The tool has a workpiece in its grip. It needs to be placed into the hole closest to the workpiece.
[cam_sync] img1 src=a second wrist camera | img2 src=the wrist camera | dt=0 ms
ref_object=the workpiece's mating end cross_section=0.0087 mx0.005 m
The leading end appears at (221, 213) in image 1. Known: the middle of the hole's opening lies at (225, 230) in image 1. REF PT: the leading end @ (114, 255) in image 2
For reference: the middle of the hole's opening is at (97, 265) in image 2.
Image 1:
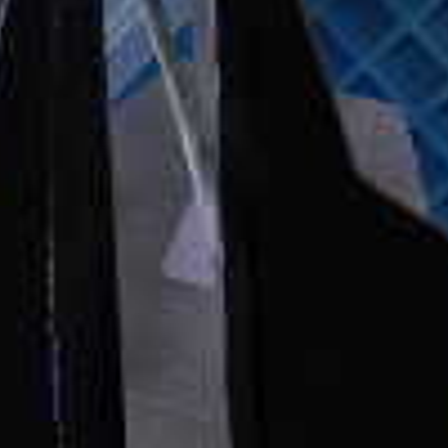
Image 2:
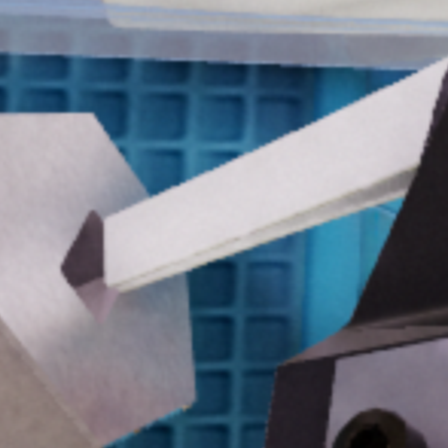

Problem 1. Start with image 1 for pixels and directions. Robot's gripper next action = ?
Tilt the workpiece's rear end 2.6° right and 3.7° to the far side, pivoting on its leading end. Roll it 33.1° clockwise, as seen from its rear end. Then slide it straight in.
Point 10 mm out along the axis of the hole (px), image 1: (218, 157)
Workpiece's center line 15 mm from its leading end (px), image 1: (201, 109)
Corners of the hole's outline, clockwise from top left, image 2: (92, 206), (132, 261), (101, 328), (58, 269)
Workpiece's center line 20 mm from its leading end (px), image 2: (286, 185)
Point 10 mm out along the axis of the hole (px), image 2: (183, 228)
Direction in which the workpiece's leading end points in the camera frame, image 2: [-0.89, 0.37, 0.27]
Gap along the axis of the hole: 2 mm
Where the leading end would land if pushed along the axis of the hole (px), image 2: (95, 262)
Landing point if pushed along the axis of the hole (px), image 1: (222, 228)
